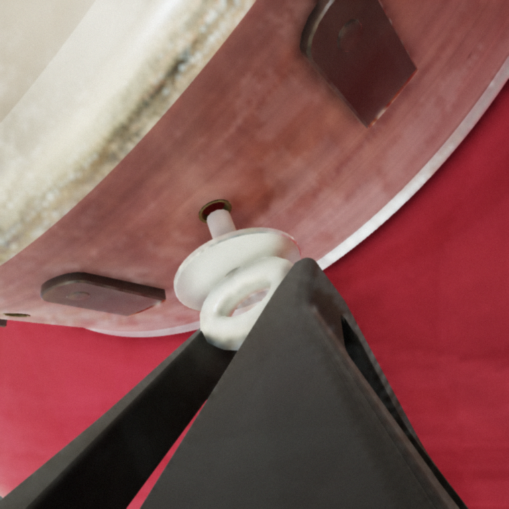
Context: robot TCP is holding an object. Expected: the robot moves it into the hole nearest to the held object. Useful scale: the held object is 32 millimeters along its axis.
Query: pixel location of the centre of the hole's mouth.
[215, 212]
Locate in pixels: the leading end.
[218, 217]
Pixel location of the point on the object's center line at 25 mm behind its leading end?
[252, 310]
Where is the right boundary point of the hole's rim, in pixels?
[228, 206]
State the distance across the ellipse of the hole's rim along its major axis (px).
27 px
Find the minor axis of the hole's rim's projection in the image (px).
16 px
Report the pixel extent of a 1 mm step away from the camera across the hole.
2.5
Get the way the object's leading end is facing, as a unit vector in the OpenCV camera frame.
[-0.31, -0.77, 0.56]
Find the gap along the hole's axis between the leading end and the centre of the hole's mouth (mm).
1.6 mm
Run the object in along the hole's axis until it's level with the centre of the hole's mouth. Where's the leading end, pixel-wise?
[216, 212]
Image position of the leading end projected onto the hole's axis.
[217, 217]
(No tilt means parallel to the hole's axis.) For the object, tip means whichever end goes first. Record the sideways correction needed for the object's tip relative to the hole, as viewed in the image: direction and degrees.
Left, 2°
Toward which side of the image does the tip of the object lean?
Right
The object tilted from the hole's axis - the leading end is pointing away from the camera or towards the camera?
away
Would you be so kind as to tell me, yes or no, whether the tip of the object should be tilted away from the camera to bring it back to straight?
No
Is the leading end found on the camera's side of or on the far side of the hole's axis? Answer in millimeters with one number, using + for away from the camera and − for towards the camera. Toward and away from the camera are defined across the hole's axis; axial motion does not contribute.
0.1
